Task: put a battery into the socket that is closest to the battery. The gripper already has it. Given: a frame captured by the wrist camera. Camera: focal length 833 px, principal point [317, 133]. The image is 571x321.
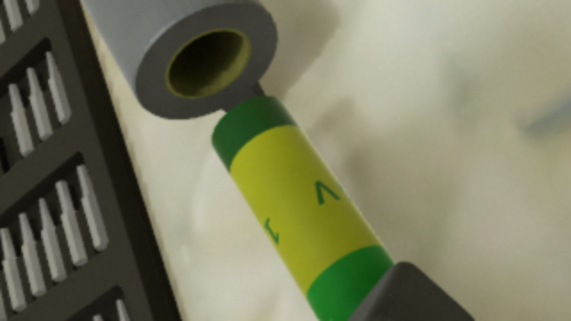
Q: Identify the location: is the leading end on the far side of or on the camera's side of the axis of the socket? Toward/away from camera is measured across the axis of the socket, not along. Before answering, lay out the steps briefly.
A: Leading end at [248, 124], socket at [209, 64]
Gap along the axis ≈ 12.5 mm
Pushed straight in, it lands at [215, 74]
Its miss has a component of 11.9 px away from the camera
Scale that way ≈ 3.58 px/mm
Offset = 11.9 / 3.58 = 3.3 mm
=> far side
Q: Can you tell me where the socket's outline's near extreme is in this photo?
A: [193, 40]
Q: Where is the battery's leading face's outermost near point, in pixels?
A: [234, 103]
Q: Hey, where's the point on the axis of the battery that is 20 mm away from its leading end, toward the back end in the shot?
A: [306, 213]
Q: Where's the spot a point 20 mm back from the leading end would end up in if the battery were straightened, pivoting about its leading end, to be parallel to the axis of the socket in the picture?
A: [306, 215]
